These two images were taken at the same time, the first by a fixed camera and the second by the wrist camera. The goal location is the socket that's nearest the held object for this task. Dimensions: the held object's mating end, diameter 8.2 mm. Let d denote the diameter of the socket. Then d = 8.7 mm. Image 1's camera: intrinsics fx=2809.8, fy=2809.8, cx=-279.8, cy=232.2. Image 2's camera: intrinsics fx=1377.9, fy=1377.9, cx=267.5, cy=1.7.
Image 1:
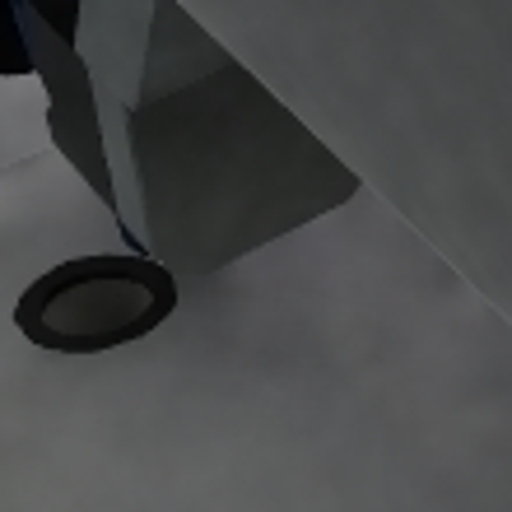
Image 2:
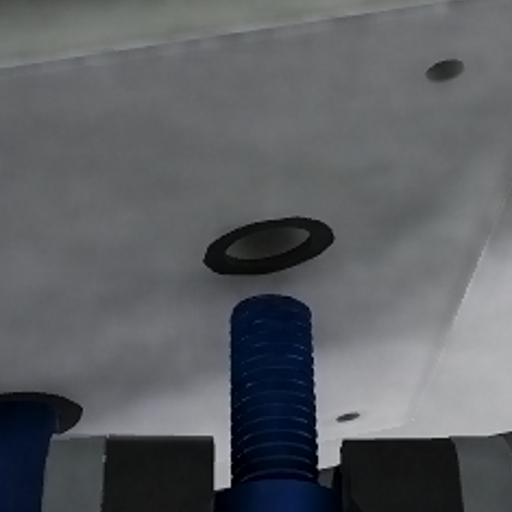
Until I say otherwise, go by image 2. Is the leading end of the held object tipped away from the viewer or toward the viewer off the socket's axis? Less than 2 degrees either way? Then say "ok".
Away

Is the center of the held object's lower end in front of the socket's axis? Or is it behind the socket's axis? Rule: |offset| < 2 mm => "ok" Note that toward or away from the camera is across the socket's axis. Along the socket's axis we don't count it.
Behind

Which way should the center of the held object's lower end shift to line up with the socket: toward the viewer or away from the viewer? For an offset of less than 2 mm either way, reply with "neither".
Toward
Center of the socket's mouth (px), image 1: [95, 301]
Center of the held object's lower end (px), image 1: [175, 224]
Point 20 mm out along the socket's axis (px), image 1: [45, 80]
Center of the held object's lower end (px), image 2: [270, 313]
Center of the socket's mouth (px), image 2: [268, 248]
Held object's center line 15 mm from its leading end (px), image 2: [274, 455]
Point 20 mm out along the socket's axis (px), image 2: [313, 451]
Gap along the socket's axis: 4 mm
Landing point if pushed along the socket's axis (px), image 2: [263, 279]
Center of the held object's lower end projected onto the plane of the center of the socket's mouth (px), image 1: [183, 263]
